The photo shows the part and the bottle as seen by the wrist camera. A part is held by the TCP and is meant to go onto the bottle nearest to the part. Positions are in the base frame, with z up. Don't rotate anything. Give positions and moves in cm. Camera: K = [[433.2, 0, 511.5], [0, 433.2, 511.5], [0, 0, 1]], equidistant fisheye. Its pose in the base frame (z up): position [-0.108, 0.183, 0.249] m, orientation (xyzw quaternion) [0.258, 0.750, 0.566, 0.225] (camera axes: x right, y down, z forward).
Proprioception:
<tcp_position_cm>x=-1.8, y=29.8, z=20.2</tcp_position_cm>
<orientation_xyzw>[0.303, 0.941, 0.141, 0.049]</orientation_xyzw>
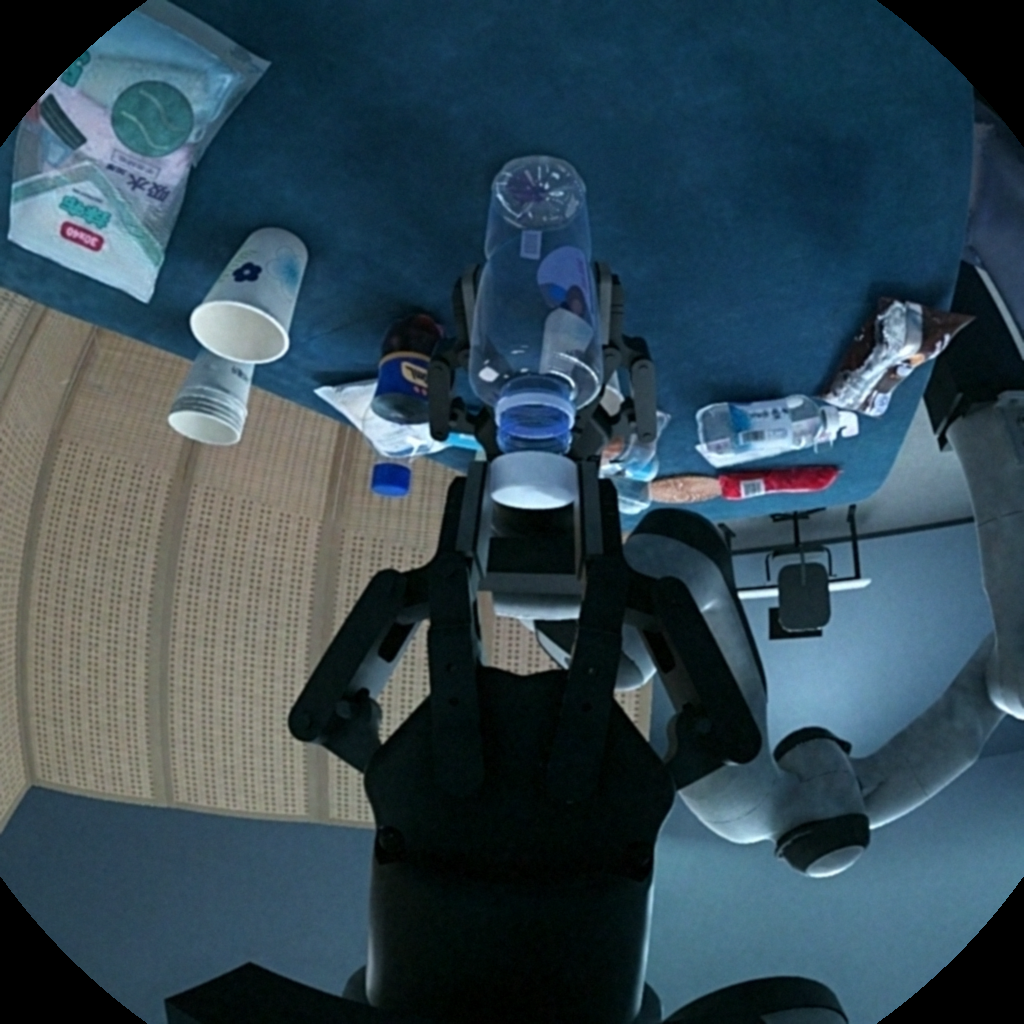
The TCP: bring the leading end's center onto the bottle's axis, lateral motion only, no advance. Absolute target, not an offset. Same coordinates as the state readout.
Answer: x=-1.4, y=30.3, z=20.2
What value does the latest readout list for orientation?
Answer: [0.303, 0.941, 0.141, 0.049]
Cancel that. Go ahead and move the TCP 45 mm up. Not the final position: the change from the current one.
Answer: x=0.0, y=0.0, z=4.5
